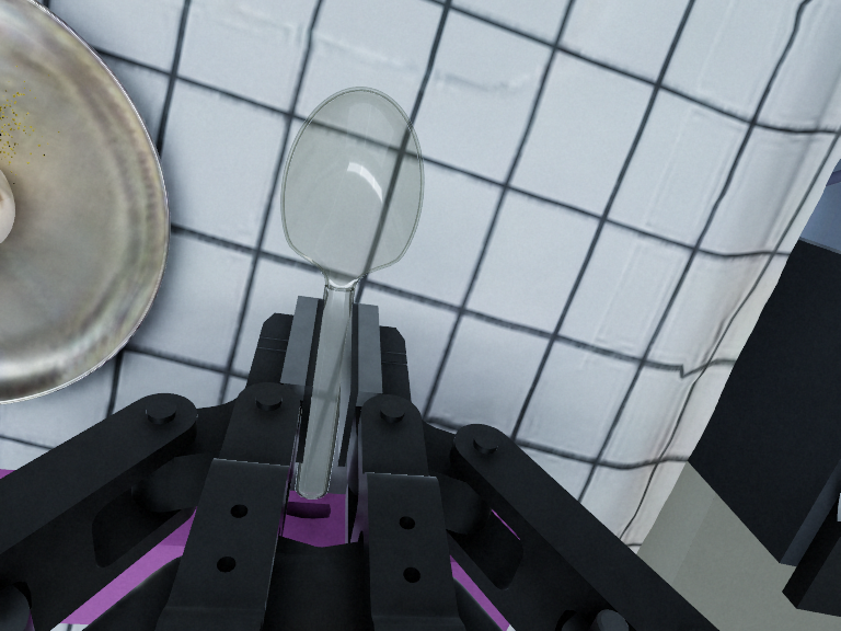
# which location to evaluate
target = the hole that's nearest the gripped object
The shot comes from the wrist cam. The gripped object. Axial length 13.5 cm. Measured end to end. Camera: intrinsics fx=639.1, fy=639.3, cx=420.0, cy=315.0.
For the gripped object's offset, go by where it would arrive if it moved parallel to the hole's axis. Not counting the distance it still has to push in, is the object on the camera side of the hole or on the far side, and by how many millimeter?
On the far side, 2.2 mm.
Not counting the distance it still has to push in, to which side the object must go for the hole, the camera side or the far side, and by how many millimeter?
To the camera side, 2.2 mm.
